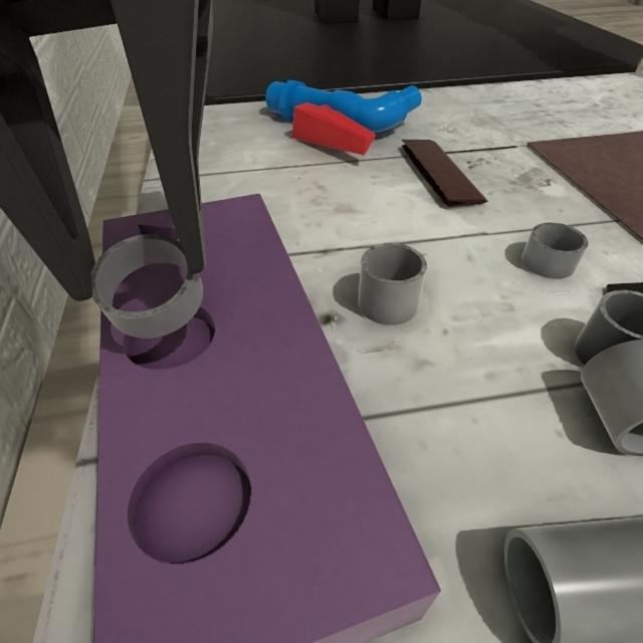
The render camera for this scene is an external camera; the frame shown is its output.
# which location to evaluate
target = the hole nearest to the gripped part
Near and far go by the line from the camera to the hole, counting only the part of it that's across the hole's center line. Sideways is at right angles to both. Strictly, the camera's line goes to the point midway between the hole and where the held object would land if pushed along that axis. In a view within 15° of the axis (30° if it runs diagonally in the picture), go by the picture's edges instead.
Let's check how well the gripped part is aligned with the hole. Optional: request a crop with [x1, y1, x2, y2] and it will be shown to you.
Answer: [70, 240, 270, 440]
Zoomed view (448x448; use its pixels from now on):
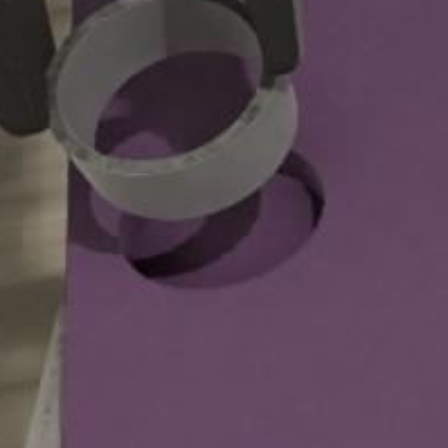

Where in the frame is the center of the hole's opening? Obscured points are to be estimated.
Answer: (222, 209)

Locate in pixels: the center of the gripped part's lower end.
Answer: (190, 125)

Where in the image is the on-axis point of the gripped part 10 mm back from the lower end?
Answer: (163, 79)

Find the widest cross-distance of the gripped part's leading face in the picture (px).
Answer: 223 px

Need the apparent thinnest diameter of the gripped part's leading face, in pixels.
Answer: 171 px

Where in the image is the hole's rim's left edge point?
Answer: (119, 245)

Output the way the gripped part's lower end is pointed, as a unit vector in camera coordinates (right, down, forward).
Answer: [-0.01, 0.50, 0.87]

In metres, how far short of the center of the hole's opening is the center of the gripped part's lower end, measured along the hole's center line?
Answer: 0.016 m

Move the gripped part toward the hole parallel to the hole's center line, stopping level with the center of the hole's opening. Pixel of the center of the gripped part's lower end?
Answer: (221, 210)

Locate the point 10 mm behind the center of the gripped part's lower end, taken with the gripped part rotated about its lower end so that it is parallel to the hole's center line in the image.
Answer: (167, 64)

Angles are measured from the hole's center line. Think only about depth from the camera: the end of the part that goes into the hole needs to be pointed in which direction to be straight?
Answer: Toward the camera

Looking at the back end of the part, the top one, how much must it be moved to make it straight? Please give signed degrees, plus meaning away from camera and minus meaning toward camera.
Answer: +13.4°

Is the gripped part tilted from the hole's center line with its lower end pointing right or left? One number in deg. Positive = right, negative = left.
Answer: 5.7
